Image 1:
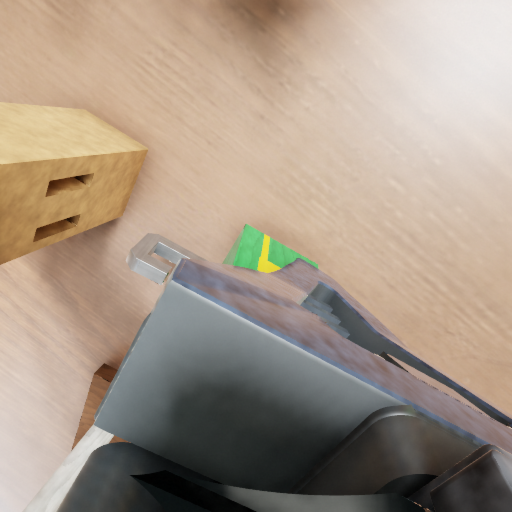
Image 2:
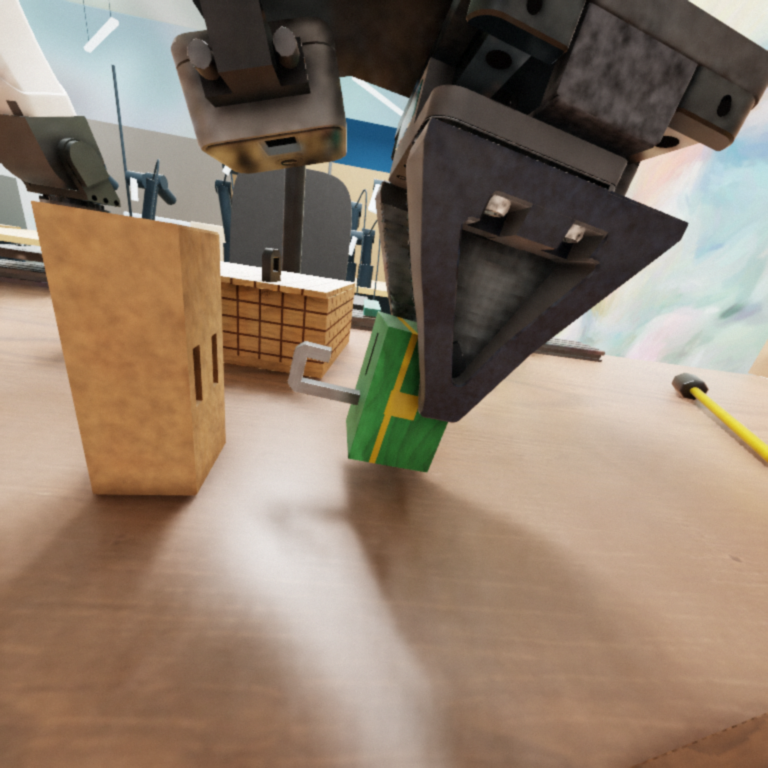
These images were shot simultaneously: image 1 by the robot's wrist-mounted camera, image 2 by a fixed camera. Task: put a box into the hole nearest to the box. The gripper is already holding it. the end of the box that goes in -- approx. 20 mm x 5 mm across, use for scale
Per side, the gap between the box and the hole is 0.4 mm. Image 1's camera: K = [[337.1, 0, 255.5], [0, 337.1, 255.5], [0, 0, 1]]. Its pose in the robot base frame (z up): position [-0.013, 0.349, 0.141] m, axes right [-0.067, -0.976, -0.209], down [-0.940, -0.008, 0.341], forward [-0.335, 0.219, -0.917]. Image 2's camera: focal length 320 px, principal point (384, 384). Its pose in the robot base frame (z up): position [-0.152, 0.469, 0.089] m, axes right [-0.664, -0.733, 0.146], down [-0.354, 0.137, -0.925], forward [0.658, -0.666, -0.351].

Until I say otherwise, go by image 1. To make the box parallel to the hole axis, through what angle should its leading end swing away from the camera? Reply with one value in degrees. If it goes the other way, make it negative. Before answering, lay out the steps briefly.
Leading end at (137, 246)
10 mm back along its center line: (164, 260)
If it were straight, that would be at (162, 262)
The difference has a component of 0.9 px away from the camera
At about 0.67 px/mm, that's 0.9 / 0.67 = 1.3 mm
Its tail end leans asin(1.3 / 10) = 7° that way, so its leading end points towards the camera
=> 7

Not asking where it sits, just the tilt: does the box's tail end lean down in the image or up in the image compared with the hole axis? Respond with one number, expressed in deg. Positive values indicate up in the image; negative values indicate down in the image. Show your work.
Leading end at (137, 246)
10 mm back along its center line: (164, 260)
If it were straight, that would be at (162, 262)
The difference has a component of 1.9 px up in the image
At about 3.06 px/mm, that's 1.9 / 3.06 = 0.6 mm
Its tail end leans asin(0.6 / 10) = 3° that way, so its leading end points down in the image
=> 3
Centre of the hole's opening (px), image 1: (71, 184)
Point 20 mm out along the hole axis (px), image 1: (123, 215)
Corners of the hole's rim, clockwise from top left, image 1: (49, 180), (94, 172), (89, 186), (45, 197)
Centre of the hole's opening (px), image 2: (215, 360)
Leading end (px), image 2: (291, 364)
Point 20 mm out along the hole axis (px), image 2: (268, 365)
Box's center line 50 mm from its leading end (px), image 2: (411, 392)
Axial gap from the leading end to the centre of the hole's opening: 29.3 mm
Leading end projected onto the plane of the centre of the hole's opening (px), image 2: (209, 357)
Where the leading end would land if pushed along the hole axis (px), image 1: (61, 199)
